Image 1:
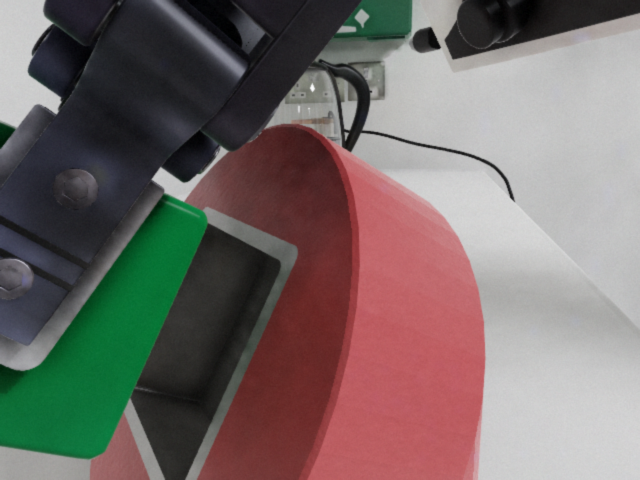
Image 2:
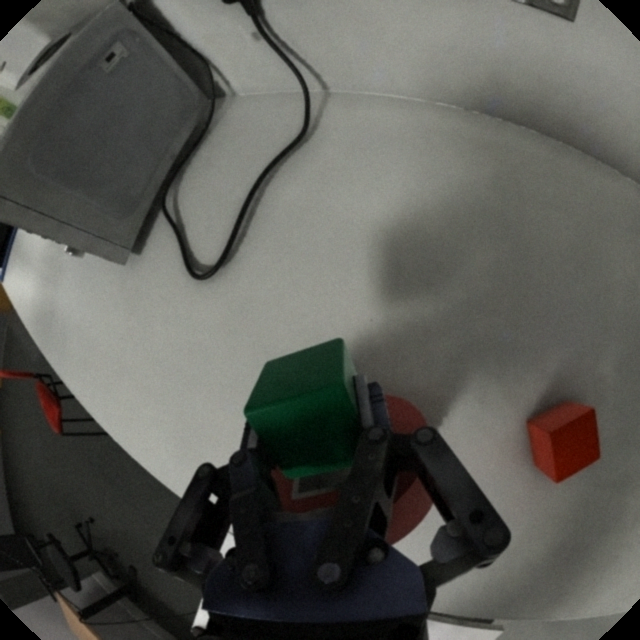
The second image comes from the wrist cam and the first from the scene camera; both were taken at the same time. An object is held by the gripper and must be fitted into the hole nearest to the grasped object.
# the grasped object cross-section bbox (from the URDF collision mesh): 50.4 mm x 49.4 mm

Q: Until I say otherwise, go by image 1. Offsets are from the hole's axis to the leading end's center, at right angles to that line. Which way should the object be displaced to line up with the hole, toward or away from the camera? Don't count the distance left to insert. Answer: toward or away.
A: toward
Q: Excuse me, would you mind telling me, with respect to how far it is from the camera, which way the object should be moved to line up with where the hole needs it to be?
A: Nearer the camera
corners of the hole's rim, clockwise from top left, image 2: x=306, y=436, x=373, y=413, x=381, y=472, x=297, y=493
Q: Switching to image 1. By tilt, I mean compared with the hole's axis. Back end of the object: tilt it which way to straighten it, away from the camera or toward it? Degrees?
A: Toward the camera, 4.4°
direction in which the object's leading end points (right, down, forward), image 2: [0.37, 0.88, 0.29]
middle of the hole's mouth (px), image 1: x=191, y=335
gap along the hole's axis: 14 mm
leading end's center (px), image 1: x=140, y=303
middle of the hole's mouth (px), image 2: x=338, y=452
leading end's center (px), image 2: x=331, y=440
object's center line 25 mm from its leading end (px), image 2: x=315, y=409
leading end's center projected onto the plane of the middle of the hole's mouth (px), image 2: x=341, y=455
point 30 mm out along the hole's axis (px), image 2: x=316, y=418
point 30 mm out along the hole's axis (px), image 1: x=60, y=298
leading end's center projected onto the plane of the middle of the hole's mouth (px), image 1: x=194, y=320
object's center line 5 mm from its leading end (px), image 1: x=118, y=296
